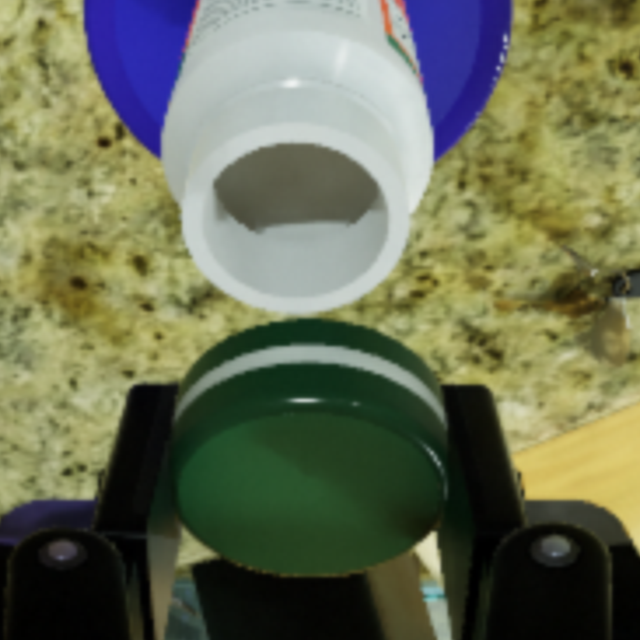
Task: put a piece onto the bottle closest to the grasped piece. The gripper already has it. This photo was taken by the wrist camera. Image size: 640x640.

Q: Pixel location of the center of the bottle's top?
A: (295, 224)
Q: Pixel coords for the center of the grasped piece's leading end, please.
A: (310, 419)
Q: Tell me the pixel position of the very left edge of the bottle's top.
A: (180, 222)
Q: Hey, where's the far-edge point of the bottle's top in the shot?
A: (294, 314)
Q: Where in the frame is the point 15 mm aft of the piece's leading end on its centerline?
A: (308, 500)
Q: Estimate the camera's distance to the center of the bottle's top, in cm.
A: 16.7 cm
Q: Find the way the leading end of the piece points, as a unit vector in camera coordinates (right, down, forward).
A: [0.05, -0.50, 0.87]
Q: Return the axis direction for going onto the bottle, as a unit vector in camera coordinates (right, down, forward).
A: [0.04, -0.48, 0.88]
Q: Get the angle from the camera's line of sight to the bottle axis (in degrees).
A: 34 degrees
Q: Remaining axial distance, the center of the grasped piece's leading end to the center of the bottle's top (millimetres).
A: 36 mm
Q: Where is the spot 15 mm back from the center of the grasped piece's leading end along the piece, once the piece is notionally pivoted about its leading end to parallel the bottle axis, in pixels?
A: (309, 498)
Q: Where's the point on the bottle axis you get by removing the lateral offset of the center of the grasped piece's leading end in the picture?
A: (291, 369)
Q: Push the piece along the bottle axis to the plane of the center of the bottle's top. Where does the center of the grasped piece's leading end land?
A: (311, 270)
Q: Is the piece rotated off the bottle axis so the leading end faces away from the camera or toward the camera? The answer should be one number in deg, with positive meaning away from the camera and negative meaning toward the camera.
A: -2
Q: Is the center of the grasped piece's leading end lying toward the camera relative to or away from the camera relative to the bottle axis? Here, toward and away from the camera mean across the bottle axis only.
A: Away
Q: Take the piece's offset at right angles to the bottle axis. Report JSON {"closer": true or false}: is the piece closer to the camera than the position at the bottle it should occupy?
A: {"closer": false}
